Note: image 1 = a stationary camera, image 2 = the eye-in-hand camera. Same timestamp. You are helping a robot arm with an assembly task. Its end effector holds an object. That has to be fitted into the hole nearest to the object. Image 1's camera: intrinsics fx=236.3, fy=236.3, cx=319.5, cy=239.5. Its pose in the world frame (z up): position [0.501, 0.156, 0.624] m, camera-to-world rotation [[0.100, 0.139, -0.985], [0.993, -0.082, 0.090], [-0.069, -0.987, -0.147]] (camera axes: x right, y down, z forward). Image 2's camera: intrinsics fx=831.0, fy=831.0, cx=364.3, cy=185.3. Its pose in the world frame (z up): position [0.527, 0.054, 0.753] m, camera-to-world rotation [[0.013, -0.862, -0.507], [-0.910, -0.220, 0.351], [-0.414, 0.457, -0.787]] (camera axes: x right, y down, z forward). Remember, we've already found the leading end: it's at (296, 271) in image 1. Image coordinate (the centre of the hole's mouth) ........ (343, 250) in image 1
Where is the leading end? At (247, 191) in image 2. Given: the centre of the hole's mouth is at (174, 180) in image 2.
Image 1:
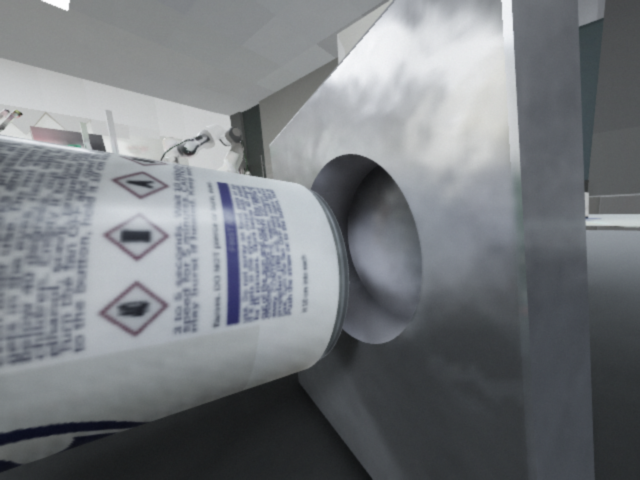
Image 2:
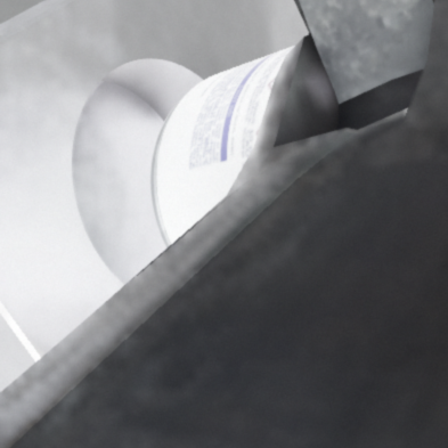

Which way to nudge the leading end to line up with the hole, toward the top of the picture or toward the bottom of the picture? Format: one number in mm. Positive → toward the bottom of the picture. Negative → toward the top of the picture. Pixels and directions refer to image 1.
-4.1
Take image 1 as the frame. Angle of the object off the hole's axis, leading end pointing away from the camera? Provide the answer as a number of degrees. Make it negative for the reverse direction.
6
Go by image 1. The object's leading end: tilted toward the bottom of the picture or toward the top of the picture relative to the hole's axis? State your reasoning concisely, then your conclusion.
Leading end at (296, 271)
50 mm back along its center line: (106, 285)
If it were straight, that would be at (112, 310)
The difference has a component of 26.2 px toward the top of the picture
At about 4.16 px/mm, that's 26.2 / 4.16 = 6.3 mm
Its rear end leans asin(6.3 / 50) = 7° that way, so its leading end points toward the bottom of the picture
Answer: Down
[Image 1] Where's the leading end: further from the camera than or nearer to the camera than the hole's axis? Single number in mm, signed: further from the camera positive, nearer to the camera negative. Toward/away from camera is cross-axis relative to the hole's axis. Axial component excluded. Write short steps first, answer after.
Image 1: leading end at (296, 271), hole at (343, 250)
Image 2: leading end at (247, 191), hole at (174, 180)
Let g be the gap along the axis, d the offset away from image 1's camera, and s the offset downward in image 1
s ≈ 4.1 mm
In image 1 it looks 17.9 mm out along the axis: 0.83 g + 0.56 d - 0.02 s = 17.9
In image 2 it looks 6.5 mm across the axis (down is positive): 0.83 d - 0.56 s = 6.5
Solving: g = 14.5 mm, d = 10.6 mm
Answer: 10.6
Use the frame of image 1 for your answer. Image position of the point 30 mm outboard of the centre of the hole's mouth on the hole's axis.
(256, 266)
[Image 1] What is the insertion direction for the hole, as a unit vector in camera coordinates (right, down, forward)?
[0.87, -0.13, 0.48]
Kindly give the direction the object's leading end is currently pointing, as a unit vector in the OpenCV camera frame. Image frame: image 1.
[0.83, 0.01, 0.56]
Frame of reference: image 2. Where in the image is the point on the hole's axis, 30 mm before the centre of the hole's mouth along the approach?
(268, 161)
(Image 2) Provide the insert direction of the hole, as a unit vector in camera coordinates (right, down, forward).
[-0.84, 0.14, 0.53]
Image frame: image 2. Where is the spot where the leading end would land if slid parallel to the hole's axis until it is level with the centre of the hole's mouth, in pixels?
(205, 199)
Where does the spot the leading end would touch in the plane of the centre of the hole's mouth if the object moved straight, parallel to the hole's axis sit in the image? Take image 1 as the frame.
(331, 264)
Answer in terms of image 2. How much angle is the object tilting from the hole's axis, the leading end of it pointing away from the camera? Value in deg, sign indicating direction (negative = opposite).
10
